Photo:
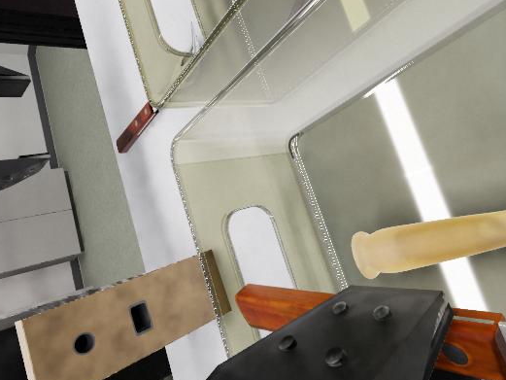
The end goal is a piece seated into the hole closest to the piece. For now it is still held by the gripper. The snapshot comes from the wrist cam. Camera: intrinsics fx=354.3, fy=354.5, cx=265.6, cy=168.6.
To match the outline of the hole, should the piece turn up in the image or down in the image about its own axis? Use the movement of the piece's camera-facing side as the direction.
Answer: Up
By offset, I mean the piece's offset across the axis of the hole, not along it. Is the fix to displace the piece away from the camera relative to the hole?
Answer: No
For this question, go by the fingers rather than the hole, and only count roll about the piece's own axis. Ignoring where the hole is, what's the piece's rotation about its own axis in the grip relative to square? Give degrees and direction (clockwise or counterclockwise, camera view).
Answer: 3.7° clockwise
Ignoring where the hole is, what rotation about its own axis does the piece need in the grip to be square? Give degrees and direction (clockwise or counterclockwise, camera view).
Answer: 3.7° counterclockwise
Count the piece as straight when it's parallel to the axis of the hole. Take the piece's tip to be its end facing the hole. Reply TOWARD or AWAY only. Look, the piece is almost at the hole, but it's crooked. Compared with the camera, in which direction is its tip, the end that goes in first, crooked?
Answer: AWAY
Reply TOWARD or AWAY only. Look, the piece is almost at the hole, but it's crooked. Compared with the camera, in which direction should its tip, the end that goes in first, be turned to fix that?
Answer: TOWARD
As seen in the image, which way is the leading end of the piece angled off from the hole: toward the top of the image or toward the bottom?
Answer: top
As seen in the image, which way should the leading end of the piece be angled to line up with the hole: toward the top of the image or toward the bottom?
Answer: bottom
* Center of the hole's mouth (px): (141, 317)
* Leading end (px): (248, 304)
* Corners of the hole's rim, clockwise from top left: (129, 308), (144, 301), (152, 326), (137, 334)
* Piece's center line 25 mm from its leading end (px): (286, 311)
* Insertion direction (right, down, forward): [-0.60, 0.35, 0.72]
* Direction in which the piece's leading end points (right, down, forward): [-0.59, 0.21, 0.78]
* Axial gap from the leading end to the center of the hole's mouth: 124.7 mm
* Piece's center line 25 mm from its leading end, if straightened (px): (286, 300)
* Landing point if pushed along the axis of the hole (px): (144, 317)
